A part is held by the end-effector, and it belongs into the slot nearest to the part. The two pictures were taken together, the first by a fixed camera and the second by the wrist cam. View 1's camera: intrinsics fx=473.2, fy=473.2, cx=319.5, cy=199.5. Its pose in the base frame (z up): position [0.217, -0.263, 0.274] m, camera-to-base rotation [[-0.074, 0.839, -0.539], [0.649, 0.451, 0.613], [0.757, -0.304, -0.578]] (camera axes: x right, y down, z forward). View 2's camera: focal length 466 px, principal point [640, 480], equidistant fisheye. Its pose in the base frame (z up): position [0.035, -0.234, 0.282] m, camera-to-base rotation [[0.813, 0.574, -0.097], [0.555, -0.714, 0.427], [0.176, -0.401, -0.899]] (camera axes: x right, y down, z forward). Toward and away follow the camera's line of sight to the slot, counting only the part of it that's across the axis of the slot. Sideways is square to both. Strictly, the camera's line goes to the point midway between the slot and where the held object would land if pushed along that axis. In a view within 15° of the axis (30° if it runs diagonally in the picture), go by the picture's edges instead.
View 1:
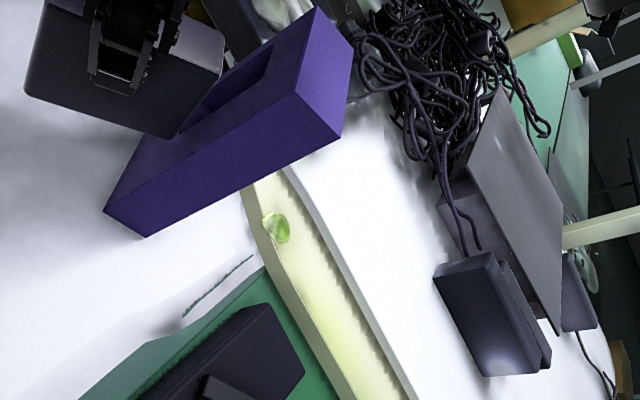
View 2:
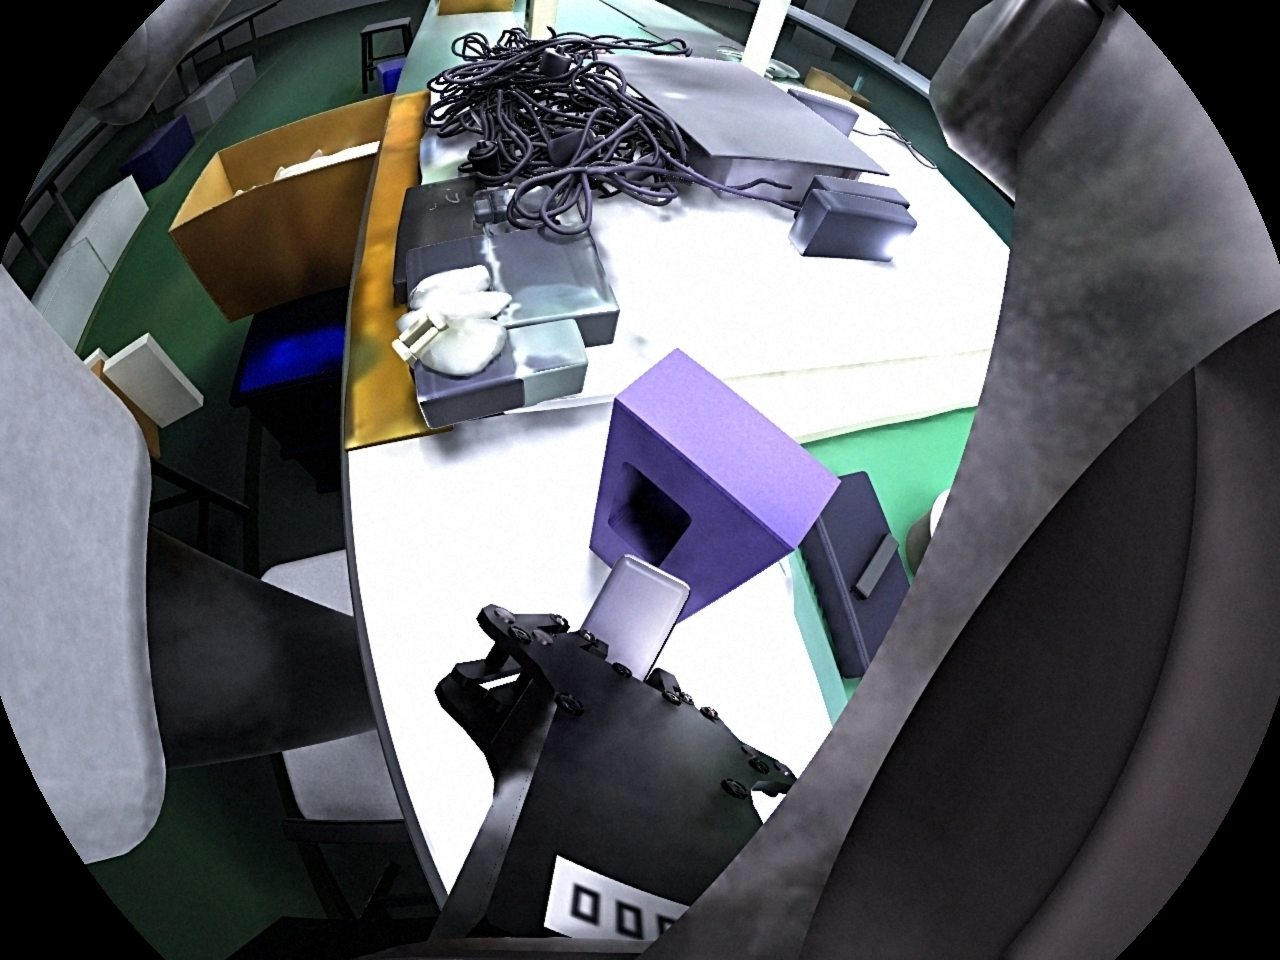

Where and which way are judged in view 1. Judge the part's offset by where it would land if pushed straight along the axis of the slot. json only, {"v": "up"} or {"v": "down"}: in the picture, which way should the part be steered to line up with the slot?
{"v": "up"}

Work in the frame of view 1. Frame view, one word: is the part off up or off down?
down

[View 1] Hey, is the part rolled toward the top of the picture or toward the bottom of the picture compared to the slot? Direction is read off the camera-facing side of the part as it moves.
down

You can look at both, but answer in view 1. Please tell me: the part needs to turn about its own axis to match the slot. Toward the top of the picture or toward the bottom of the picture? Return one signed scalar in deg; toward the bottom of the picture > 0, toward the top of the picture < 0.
-3.2

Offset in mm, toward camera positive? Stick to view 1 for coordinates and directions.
13 mm

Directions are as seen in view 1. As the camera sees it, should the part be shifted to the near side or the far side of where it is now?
the far side

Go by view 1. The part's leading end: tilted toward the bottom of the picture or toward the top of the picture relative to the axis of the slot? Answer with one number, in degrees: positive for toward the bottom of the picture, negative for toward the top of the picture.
-20.2
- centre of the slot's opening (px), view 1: [224, 91]
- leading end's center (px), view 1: [197, 92]
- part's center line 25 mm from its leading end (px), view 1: [149, 73]
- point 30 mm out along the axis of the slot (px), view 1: [181, 52]
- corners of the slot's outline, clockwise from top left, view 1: [193, 101], [275, 41], [262, 78], [176, 137]
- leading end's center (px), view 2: [651, 570]
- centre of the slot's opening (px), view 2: [642, 522]
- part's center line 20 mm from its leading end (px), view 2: [628, 614]
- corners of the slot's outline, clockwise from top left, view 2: [624, 457], [694, 518], [656, 569], [607, 525]
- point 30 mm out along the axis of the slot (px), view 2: [594, 572]
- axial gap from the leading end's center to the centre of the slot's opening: 13 mm
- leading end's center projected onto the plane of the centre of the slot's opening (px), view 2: [672, 547]
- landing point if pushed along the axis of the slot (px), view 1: [217, 109]

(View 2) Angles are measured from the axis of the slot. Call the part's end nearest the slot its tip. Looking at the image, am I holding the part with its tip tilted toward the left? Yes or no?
Yes
